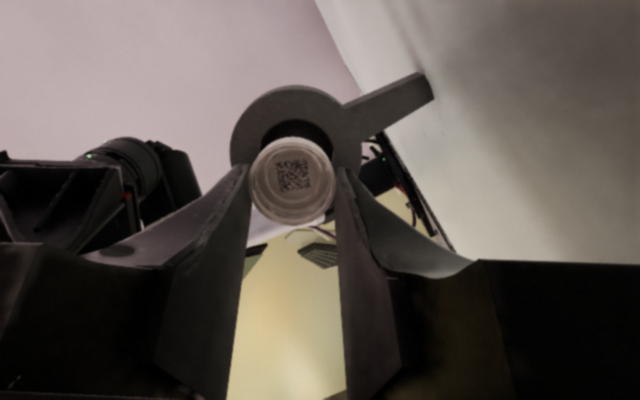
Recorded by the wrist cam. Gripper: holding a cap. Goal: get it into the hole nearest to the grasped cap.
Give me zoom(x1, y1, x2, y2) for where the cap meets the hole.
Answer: zoom(210, 110, 350, 250)
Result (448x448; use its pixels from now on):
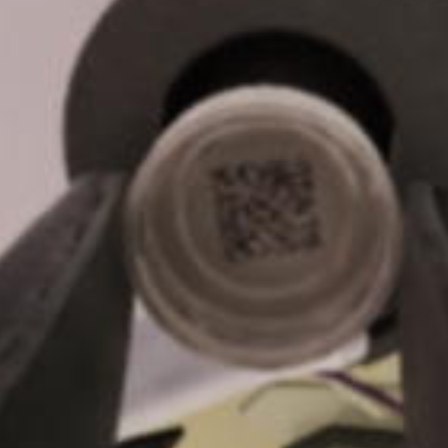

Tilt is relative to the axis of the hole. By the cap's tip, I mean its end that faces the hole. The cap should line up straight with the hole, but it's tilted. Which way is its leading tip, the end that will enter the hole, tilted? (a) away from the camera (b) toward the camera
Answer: a

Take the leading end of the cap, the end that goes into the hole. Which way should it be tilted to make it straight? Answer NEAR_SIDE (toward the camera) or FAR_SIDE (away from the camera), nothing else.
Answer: NEAR_SIDE

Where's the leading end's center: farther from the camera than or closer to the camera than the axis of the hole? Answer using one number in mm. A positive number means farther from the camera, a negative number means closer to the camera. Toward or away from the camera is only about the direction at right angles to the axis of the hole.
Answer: 0.2

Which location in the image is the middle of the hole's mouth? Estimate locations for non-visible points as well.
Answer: [275, 150]

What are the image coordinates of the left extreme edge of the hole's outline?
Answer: [154, 136]

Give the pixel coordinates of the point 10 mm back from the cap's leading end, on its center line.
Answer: [264, 231]

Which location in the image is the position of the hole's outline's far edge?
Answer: [263, 262]

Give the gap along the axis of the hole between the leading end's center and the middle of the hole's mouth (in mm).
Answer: 23.2

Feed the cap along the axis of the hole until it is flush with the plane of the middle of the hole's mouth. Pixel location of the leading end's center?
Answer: [272, 151]

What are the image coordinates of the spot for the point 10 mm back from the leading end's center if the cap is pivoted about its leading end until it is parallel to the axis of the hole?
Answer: [263, 236]
